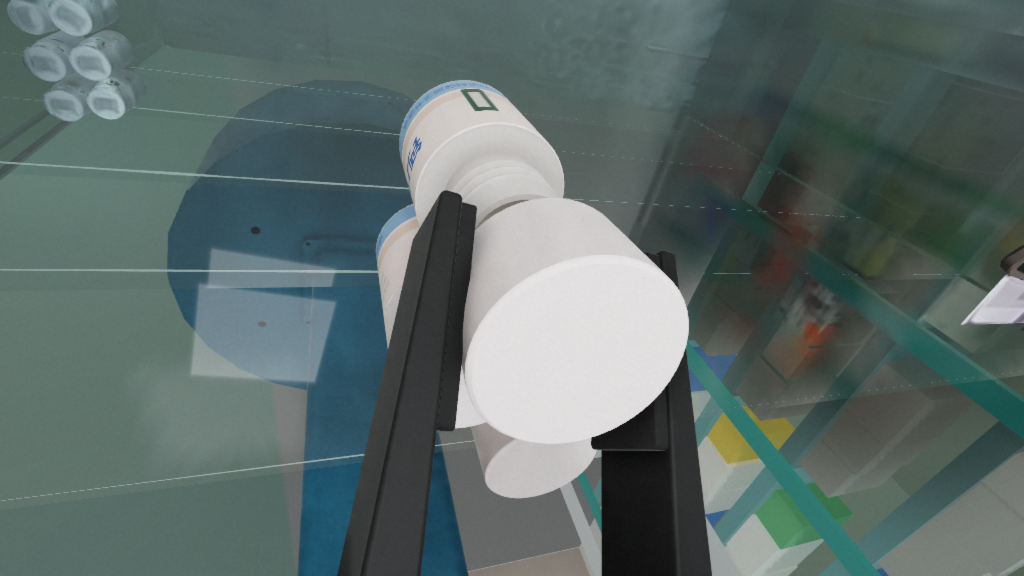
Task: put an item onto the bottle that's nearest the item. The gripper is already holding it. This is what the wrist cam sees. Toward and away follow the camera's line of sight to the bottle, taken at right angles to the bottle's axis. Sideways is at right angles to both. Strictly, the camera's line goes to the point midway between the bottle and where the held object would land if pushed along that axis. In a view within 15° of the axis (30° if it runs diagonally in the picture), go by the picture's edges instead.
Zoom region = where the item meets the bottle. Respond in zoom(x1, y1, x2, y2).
zoom(380, 110, 700, 430)
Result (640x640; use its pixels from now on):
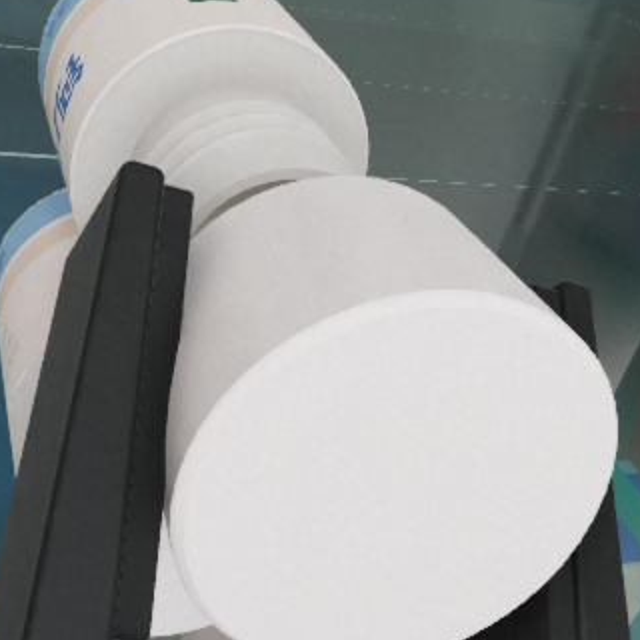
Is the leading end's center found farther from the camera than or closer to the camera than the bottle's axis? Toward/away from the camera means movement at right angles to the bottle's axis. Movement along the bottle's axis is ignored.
farther
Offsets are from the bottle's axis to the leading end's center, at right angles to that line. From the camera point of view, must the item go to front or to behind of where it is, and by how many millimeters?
To front, 4.9 mm
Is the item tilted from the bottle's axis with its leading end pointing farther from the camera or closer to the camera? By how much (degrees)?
8° farther
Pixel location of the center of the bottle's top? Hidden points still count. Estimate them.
(277, 273)
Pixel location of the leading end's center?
(320, 352)
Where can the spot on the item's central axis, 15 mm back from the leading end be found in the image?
(363, 430)
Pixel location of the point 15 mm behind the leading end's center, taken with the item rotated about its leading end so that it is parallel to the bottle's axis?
(371, 443)
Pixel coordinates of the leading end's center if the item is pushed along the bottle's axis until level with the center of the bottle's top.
(293, 303)
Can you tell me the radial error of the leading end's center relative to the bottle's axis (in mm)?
4.9
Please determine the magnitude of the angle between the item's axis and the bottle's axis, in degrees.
8
